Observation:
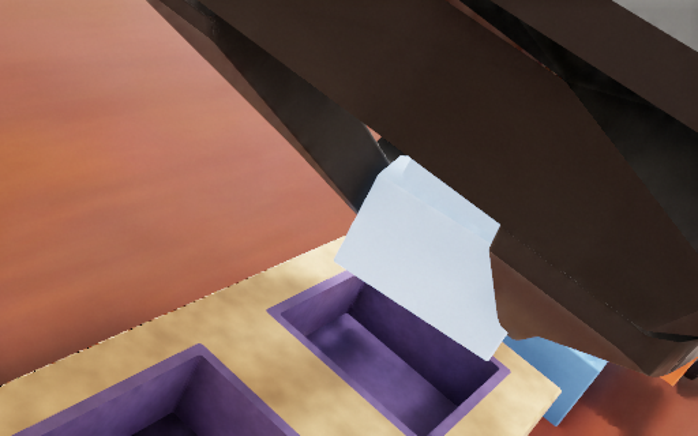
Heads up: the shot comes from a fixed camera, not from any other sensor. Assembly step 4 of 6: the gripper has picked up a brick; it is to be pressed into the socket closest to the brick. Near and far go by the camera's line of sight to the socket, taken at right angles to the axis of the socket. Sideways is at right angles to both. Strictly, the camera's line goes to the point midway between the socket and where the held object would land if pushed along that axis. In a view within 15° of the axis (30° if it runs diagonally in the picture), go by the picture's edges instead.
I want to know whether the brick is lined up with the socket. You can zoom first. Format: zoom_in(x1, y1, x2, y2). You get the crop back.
zoom_in(180, 56, 560, 436)
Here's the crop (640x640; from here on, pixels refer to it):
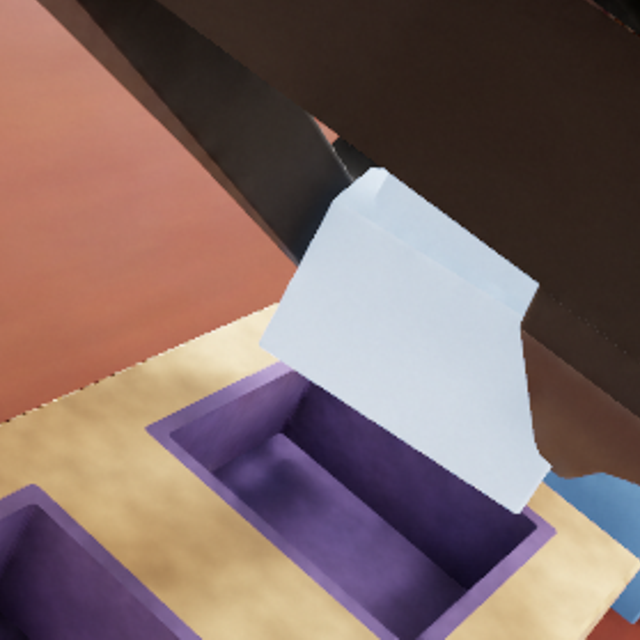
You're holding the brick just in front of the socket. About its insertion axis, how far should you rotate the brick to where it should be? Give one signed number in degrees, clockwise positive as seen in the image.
+11°
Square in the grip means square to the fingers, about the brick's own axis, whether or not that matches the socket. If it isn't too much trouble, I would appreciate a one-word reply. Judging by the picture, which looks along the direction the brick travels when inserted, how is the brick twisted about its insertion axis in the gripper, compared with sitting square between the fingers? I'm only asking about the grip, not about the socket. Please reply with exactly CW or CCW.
CCW
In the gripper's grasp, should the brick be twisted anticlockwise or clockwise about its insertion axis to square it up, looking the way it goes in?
Clockwise
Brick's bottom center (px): x=429, y=369
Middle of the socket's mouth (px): x=362, y=482
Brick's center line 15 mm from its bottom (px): x=493, y=264
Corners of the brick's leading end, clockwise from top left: x=255, y=345, x=357, y=249, x=581, y=391, x=517, y=516
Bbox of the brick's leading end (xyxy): [255, 249, 581, 516]
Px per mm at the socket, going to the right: 8.6
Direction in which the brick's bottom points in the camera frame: [-0.41, 0.78, 0.47]
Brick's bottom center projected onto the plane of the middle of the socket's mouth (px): x=360, y=481
